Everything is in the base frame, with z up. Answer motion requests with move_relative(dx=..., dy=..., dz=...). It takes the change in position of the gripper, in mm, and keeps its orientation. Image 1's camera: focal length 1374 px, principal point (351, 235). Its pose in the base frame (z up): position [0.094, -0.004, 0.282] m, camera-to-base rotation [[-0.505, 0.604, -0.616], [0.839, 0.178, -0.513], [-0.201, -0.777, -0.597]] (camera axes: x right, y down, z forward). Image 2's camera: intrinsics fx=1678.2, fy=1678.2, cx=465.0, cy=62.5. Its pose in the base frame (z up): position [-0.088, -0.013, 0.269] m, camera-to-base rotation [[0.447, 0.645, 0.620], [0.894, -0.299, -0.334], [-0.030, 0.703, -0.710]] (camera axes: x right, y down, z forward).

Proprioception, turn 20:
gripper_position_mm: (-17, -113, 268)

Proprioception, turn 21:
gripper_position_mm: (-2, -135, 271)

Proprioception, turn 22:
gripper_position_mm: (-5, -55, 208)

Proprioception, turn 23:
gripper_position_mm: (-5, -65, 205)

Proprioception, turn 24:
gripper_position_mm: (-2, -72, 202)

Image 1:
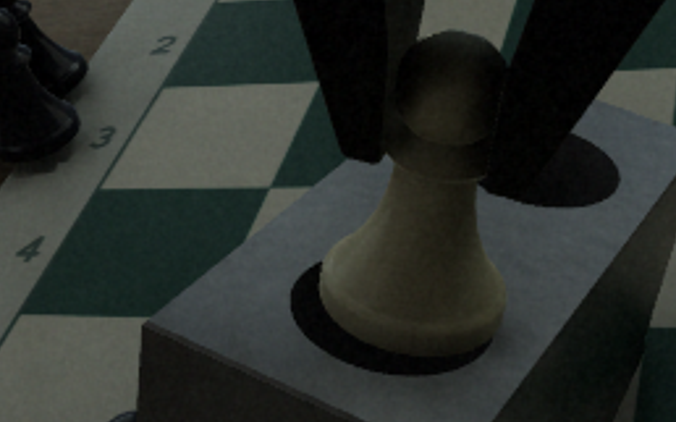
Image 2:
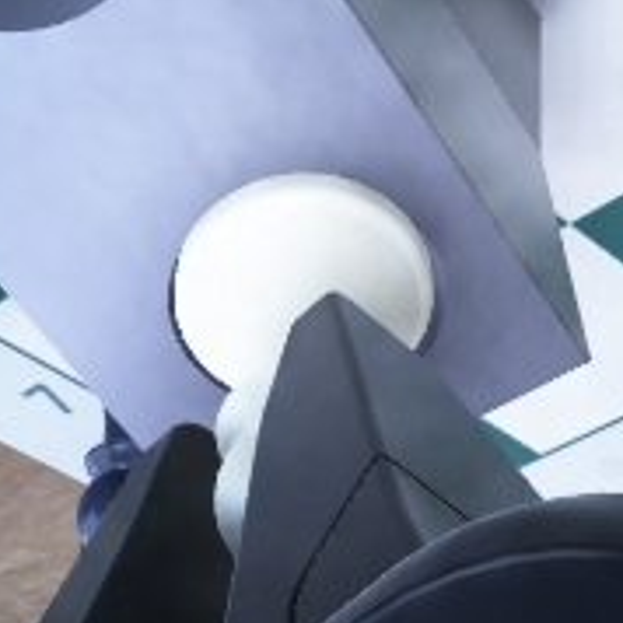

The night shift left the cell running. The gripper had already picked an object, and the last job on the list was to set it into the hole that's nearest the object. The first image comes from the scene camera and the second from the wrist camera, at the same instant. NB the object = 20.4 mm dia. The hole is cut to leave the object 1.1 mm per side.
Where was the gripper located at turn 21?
(-2, -135, 271)
